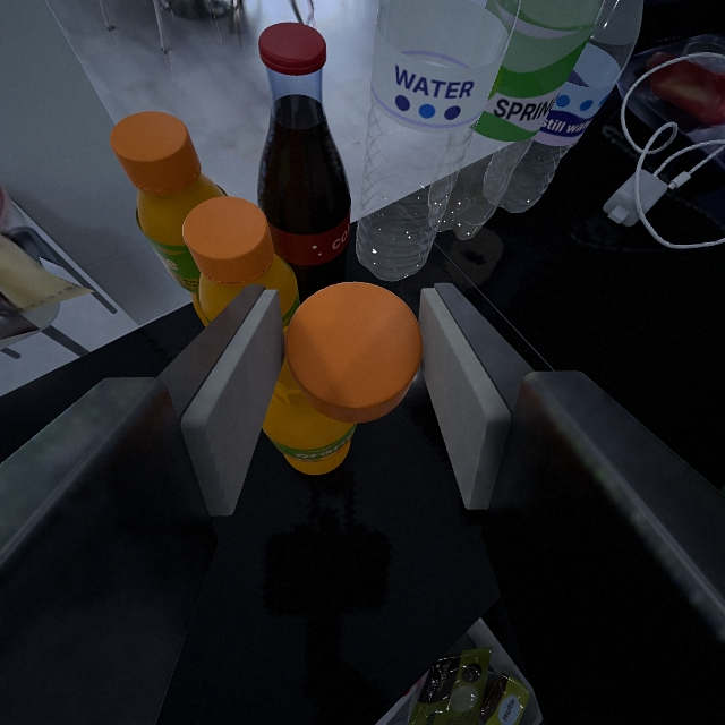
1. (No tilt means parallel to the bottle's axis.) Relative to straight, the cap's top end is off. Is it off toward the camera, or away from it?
toward
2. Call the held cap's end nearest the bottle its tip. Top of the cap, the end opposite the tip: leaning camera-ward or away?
Camera-ward
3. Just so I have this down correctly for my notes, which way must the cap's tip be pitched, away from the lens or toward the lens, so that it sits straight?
Toward
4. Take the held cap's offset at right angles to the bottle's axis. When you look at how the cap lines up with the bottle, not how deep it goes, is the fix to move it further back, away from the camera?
Yes
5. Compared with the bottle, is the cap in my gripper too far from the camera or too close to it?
It's too close to the camera.
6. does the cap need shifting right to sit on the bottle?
no
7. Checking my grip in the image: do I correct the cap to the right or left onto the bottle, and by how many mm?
Left, 15.8 mm
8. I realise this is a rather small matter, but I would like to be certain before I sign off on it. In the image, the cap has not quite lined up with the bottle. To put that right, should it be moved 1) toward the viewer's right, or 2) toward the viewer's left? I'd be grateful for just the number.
2
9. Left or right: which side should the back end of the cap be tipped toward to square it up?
Right
